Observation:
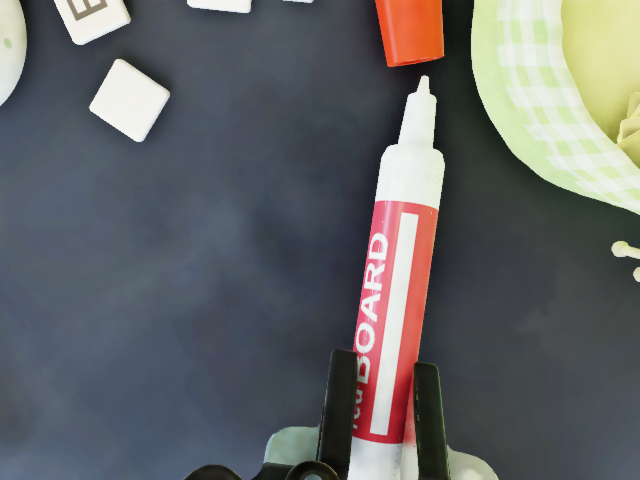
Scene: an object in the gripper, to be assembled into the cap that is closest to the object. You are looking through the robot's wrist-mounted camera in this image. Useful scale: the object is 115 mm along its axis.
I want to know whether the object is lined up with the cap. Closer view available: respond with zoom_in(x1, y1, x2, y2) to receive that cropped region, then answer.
zoom_in(310, 0, 490, 180)
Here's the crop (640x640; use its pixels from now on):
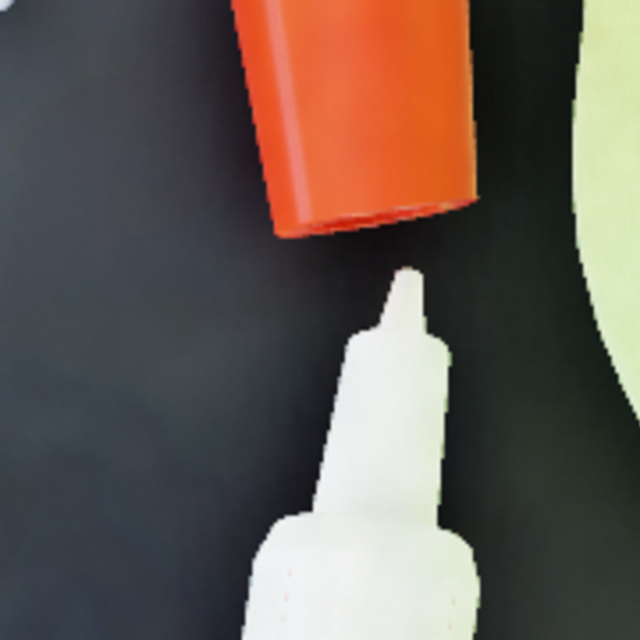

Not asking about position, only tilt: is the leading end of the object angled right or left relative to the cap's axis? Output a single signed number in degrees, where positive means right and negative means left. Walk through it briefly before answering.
Leading end at (409, 272)
20 mm back along its center line: (375, 513)
If it were straight, that would be at (438, 519)
The difference has a component of 61.4 px left
At about 12.52 px/mm, that's 61.4 / 12.52 = 4.9 mm
Its rear end leans asin(4.9 / 20) = 14° that way, so its leading end points right
Final answer: 14

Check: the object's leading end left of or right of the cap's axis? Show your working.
Leading end at (409, 272), cap at (375, 218)
Gap along the axis ≈ 4.6 mm
Pushed straight in, it lands at (402, 213)
Its miss has a component of 27.9 px right
Scale that way ≈ 12.72 px/mm
Offset = 27.9 / 12.72 = 2.2 mm
Final answer: right

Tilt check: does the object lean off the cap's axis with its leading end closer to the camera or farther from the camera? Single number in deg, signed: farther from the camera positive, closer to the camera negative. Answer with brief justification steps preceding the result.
If it were straight, the object would be seen about 88° from end-on
It's seen about 69° from end-on
Its rear end leans 88 - 69 = 19° closer to the camera, so its leading end points farther from the camera
Final answer: 19
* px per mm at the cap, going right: 12.7
